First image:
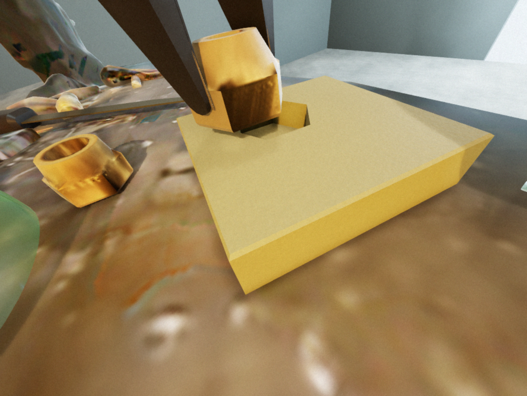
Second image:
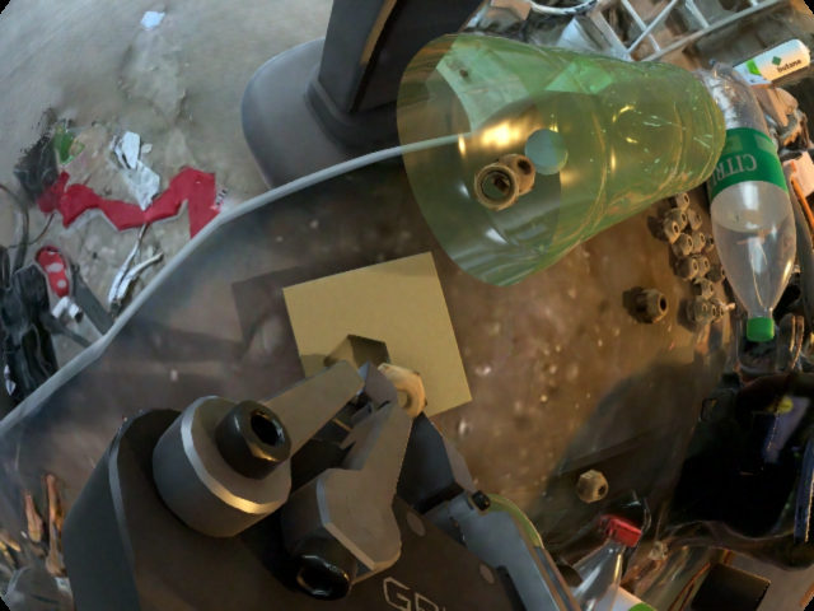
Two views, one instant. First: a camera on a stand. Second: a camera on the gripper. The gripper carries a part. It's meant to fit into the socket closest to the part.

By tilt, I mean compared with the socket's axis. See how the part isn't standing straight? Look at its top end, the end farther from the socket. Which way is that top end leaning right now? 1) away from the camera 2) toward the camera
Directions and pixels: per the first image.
1

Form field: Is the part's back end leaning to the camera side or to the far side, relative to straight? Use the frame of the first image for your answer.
The back end leans 1.9° to the far side.

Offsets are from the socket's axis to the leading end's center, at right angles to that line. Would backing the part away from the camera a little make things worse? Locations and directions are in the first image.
No

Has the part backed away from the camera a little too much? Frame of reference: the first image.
No

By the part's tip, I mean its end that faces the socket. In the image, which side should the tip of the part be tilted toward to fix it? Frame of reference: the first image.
Left

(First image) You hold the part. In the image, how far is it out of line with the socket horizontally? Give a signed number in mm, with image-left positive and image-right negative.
+8.8 mm

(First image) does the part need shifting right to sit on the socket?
yes

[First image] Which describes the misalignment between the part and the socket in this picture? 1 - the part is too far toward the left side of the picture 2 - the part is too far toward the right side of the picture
1
